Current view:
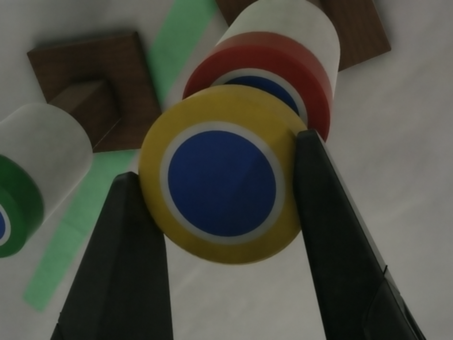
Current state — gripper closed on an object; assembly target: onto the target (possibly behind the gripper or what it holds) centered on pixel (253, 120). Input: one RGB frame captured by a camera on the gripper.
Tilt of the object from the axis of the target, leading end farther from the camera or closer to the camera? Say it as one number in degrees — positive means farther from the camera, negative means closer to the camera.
10
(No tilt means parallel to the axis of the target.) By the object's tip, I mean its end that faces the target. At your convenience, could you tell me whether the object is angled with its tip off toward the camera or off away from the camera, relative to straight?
Away
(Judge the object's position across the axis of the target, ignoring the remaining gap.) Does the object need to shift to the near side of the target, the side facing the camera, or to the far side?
near
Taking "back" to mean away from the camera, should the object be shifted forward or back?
forward
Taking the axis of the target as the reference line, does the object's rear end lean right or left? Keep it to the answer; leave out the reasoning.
Left
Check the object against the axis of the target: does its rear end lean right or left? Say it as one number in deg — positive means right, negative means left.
-7
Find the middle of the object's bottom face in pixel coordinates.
[235, 166]
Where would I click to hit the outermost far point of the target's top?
[228, 177]
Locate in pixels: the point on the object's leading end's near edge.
[269, 92]
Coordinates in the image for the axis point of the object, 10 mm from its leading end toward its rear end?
[224, 180]
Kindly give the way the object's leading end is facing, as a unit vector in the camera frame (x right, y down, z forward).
[0.28, -0.32, 0.91]
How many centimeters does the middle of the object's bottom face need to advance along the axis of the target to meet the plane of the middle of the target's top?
1.77 cm
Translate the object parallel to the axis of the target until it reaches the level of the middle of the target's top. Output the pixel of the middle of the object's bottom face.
[250, 133]
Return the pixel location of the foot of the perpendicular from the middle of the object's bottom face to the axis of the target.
[239, 152]
